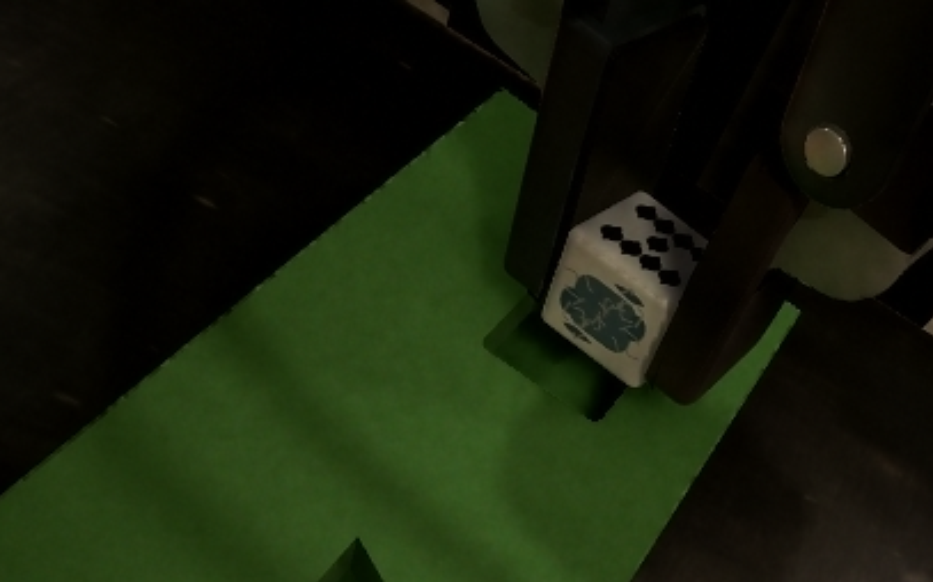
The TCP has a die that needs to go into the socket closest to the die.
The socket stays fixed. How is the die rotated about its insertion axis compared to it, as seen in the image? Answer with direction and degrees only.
clockwise 9 degrees

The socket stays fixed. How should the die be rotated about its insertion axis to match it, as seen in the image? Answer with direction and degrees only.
counterclockwise 9 degrees

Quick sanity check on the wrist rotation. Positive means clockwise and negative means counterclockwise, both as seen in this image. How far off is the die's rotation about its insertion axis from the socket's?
9°

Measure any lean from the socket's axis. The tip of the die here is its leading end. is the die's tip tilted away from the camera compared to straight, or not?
no

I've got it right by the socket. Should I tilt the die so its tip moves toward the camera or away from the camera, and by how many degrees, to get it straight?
Tip away from the camera, 8°

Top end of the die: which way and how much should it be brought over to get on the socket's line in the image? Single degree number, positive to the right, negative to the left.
4°

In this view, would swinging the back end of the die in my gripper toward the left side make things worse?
Yes

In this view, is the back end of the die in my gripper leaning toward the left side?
Yes

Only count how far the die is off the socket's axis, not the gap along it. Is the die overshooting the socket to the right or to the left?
right
